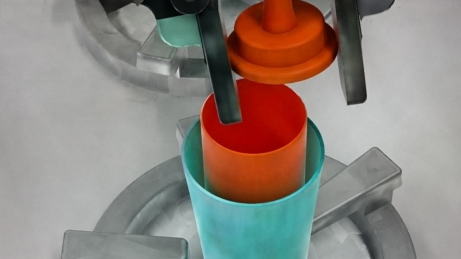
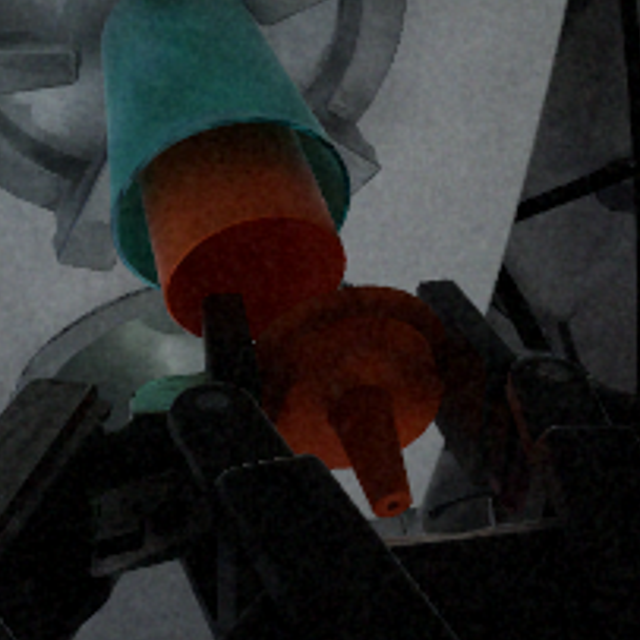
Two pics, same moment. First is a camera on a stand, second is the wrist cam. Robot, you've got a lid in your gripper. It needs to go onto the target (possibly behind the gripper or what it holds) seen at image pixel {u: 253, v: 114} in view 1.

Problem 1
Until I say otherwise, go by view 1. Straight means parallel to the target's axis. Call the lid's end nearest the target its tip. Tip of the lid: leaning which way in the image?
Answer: Right
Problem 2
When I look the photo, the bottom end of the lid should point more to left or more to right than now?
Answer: left
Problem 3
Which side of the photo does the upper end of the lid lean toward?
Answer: The left.
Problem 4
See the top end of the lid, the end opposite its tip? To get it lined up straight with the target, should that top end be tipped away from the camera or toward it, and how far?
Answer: Toward the camera, 9 degrees.
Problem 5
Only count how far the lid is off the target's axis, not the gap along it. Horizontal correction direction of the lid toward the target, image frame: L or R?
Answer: L
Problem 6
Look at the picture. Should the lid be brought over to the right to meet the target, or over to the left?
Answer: left
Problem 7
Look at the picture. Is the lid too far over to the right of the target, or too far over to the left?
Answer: right
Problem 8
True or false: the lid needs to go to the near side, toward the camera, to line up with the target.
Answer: True
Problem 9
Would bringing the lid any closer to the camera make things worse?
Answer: No
